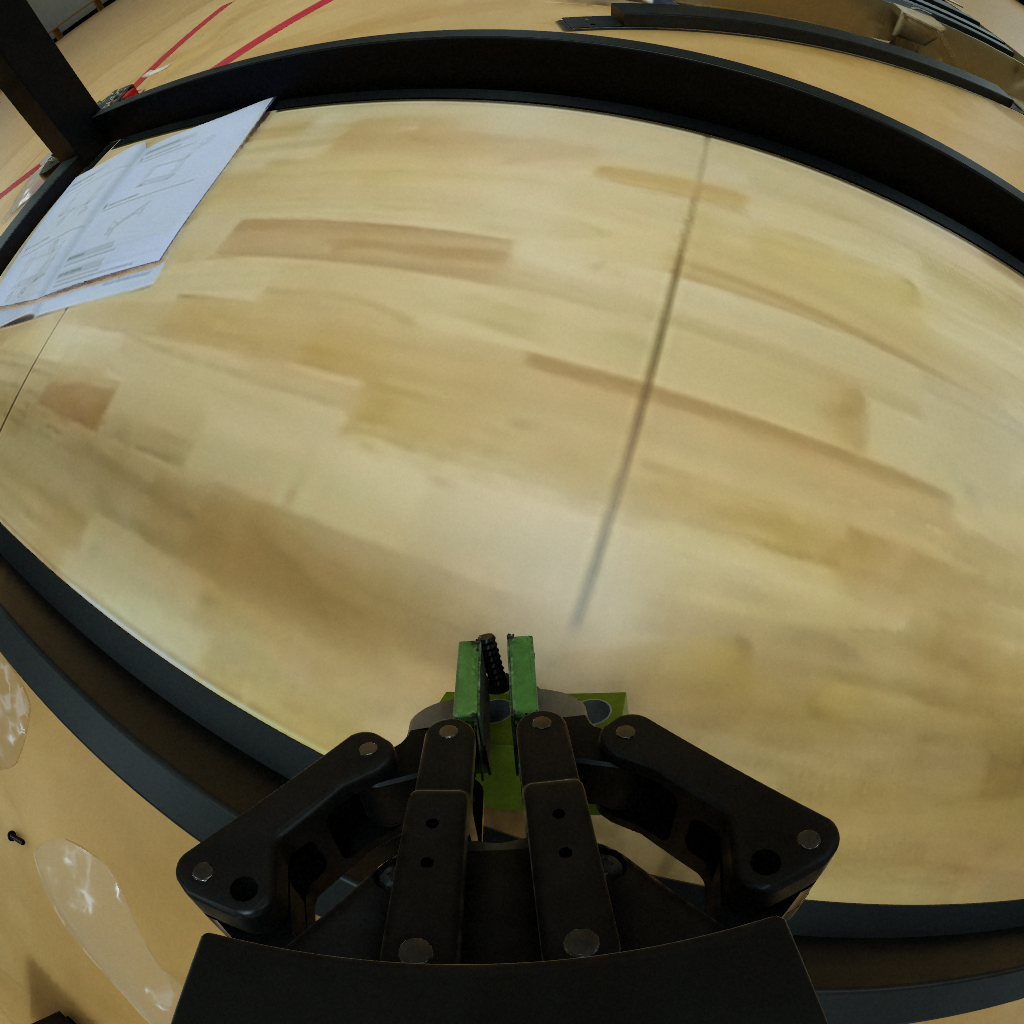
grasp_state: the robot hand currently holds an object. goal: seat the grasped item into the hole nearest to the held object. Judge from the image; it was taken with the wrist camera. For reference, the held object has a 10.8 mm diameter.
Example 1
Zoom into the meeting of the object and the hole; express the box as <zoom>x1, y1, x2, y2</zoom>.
<zoom>420, 600, 600, 780</zoom>
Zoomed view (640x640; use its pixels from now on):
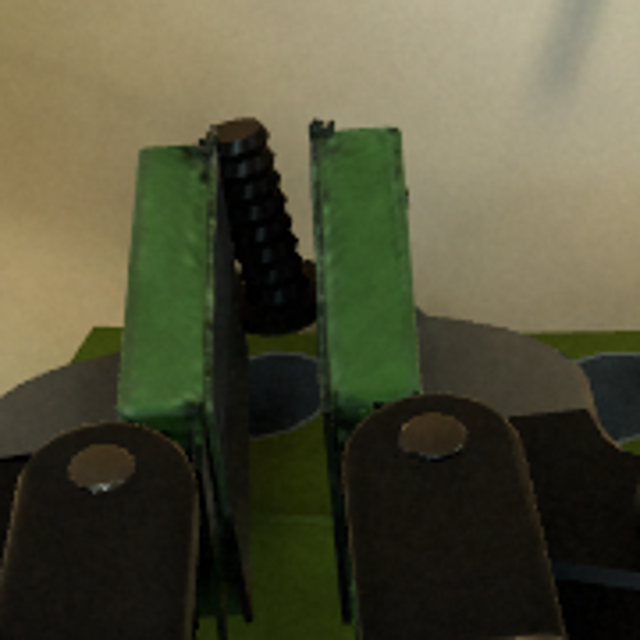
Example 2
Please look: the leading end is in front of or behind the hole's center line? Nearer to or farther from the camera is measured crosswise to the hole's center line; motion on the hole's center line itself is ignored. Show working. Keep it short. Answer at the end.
Leading end at (286, 321), hole at (265, 394)
Gap along the axis ≈ 11.4 mm
Pushed straight in, it lands at (312, 417)
Its miss has a component of 34.4 px toward the viewer
Scale that way ≈ 6.2 px/mm
Offset = 34.4 / 6.2 = 5.5 mm
=> in front
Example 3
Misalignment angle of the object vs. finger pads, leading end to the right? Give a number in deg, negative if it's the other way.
+9
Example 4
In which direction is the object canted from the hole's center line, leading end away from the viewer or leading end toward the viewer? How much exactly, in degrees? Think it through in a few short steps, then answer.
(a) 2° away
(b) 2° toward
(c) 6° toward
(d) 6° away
If it were straight, the object would be seen about 56° from end-on
It's seen about 62° from end-on
Its back end leans 62 - 56 = 6° away from the viewer, so its leading end points toward the viewer
=> c
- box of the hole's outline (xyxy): [201, 355, 329, 435]
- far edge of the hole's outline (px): (255, 357)
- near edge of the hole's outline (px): (275, 433)
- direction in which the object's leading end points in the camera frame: [0.23, 0.96, 0.15]
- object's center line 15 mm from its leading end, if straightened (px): (250, 183)
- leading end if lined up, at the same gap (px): (238, 299)
